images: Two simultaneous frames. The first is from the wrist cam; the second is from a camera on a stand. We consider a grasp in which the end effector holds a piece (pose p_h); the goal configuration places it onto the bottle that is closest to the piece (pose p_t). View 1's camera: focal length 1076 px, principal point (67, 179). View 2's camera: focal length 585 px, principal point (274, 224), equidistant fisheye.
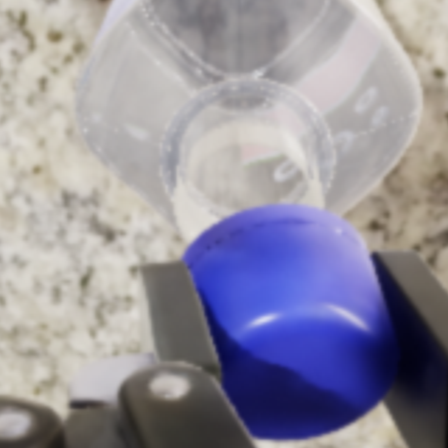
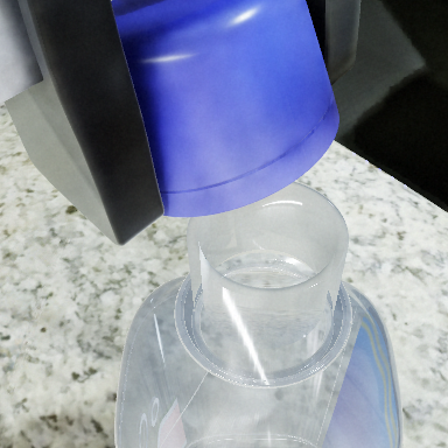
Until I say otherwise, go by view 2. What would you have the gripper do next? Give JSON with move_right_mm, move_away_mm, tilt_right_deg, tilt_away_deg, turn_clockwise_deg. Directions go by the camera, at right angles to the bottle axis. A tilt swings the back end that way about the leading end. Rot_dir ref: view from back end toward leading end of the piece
{"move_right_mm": 5.9, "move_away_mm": -1.1, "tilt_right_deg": 19, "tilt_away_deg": -7, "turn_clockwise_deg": 0}
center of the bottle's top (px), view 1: (247, 205)
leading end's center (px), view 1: (270, 275)
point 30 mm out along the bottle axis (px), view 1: (251, 286)
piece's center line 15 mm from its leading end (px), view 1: (289, 348)
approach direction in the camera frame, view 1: [0.14, -0.37, 0.92]
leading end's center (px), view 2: (229, 142)
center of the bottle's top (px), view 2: (268, 231)
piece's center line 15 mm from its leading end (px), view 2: (191, 45)
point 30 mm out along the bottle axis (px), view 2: (277, 64)
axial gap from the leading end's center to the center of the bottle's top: 16.7 mm
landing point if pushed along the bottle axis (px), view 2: (230, 225)
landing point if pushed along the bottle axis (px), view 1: (267, 231)
